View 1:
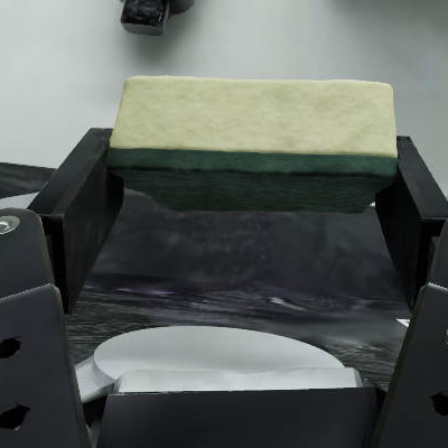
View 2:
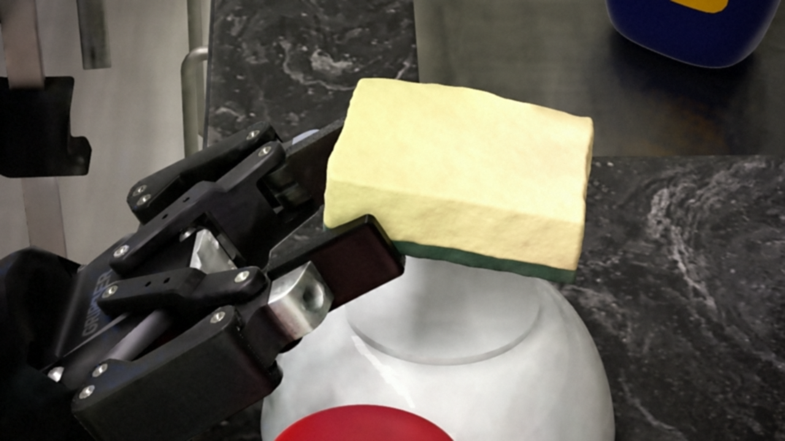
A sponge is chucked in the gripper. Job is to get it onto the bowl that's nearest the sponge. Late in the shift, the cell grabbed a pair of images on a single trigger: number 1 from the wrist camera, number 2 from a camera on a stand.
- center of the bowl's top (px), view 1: (224, 356)
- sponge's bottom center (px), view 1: (256, 200)
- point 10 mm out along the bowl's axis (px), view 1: (230, 312)
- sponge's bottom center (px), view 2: (457, 207)
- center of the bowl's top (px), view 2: (441, 297)
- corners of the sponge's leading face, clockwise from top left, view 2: (350, 130), (587, 172), (573, 289), (317, 244)
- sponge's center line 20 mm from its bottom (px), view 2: (467, 152)
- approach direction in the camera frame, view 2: [-0.01, 0.81, 0.58]
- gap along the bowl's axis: 38.1 mm
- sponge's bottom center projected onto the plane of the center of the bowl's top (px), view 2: (454, 303)
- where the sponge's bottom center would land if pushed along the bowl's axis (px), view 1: (235, 353)
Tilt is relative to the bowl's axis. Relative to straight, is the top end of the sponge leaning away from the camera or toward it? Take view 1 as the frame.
It leans 7 degrees away from the camera.
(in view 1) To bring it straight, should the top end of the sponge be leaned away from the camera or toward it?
Lean it 7 degrees toward the camera.
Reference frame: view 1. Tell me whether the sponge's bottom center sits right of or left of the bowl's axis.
right
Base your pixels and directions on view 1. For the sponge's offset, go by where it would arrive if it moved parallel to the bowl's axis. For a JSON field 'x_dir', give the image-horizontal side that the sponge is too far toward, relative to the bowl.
right
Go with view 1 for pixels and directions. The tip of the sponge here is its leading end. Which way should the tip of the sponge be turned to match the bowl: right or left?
Left
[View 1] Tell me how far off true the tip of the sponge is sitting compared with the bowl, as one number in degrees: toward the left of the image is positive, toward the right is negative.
-4°
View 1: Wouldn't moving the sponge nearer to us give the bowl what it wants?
Yes
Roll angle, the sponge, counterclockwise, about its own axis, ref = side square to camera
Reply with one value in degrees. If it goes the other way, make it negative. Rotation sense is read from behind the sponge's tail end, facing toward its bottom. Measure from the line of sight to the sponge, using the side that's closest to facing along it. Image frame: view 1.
-5
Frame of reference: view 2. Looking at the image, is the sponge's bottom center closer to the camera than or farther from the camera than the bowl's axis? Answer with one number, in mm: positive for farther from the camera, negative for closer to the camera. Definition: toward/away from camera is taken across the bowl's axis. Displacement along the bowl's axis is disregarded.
-2.6
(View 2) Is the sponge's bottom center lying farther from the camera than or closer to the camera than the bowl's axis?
closer
